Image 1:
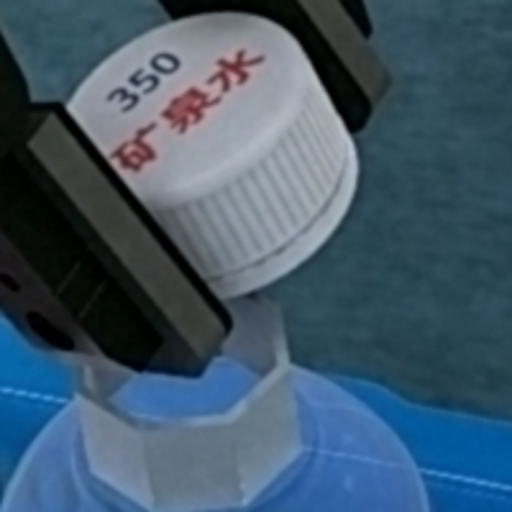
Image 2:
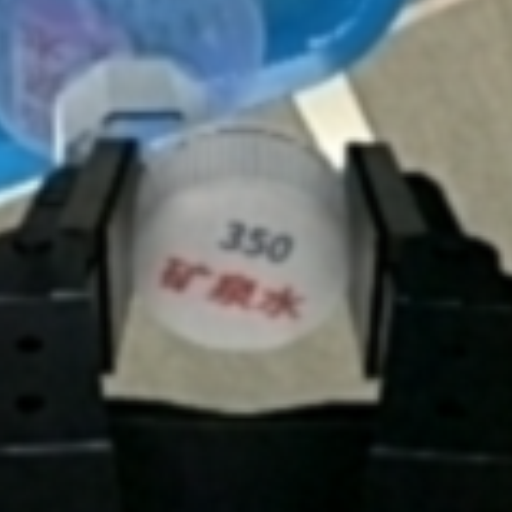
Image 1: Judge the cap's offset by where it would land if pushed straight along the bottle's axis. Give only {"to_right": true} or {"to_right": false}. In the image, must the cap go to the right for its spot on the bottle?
{"to_right": false}
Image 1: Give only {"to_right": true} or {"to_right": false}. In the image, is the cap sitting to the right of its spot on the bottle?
{"to_right": true}
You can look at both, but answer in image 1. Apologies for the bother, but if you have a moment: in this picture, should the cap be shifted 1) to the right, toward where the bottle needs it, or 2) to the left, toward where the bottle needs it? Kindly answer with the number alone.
2
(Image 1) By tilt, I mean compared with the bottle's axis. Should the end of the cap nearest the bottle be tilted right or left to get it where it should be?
left
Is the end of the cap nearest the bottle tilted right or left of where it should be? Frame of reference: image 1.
right
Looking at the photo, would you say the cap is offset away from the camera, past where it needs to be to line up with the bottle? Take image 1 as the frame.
Yes
